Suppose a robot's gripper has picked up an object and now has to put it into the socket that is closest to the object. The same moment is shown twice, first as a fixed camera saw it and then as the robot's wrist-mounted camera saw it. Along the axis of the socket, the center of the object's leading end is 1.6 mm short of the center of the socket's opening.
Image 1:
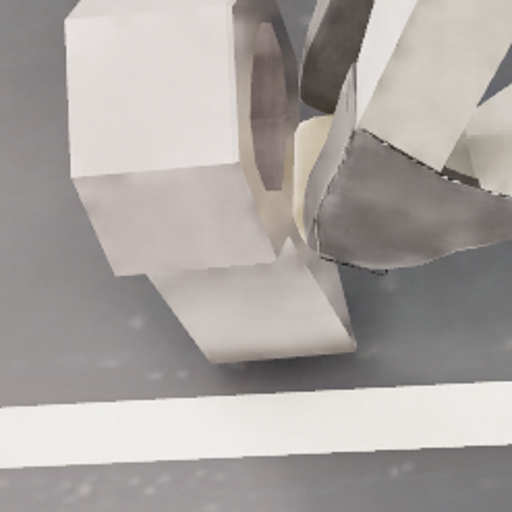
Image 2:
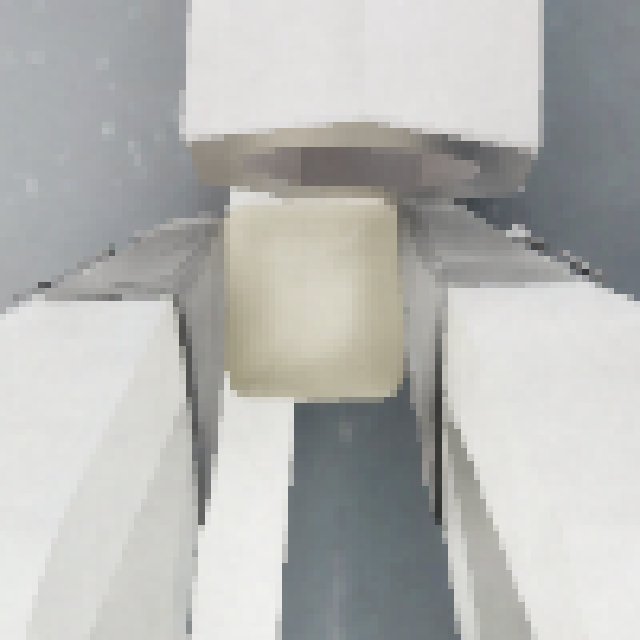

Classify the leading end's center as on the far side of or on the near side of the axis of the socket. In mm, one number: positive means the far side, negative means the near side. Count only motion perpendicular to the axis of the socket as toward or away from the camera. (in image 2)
8

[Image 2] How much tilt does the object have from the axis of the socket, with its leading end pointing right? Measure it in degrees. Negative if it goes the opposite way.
-4
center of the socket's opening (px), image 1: (269, 109)
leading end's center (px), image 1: (297, 184)
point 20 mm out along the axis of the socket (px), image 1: (453, 92)
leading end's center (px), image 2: (311, 204)
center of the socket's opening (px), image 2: (360, 168)
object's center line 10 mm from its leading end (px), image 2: (314, 316)
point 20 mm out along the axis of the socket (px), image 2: (351, 404)
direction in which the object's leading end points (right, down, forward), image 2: [-0.03, -0.97, 0.25]
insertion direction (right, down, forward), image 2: [0.04, -0.97, 0.26]
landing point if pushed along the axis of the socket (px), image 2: (312, 187)
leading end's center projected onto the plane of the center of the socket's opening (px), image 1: (283, 185)
